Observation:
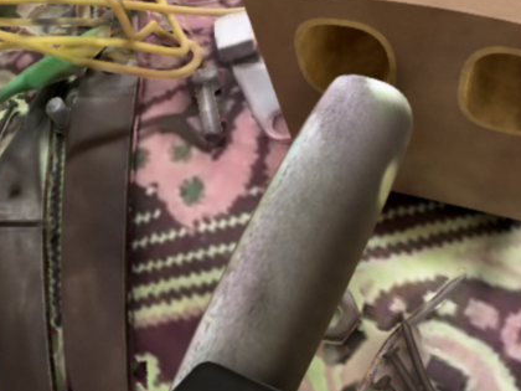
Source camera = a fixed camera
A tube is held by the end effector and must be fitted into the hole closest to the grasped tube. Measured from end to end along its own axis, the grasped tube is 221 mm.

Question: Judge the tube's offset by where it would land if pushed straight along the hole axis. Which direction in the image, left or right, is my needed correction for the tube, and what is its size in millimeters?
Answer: Left, 7.7 mm
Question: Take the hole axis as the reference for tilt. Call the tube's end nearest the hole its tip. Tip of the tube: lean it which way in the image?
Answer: Left
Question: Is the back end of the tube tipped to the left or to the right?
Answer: left
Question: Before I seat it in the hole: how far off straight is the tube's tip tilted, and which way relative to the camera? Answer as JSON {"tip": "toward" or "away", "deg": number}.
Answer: {"tip": "toward", "deg": 3}
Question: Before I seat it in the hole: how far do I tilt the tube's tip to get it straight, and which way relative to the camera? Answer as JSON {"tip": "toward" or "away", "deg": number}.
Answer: {"tip": "away", "deg": 3}
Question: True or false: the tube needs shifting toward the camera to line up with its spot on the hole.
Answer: False
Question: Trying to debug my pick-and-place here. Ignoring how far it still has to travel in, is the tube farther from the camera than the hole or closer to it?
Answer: Closer
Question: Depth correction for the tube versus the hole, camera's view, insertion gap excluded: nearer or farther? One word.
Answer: farther
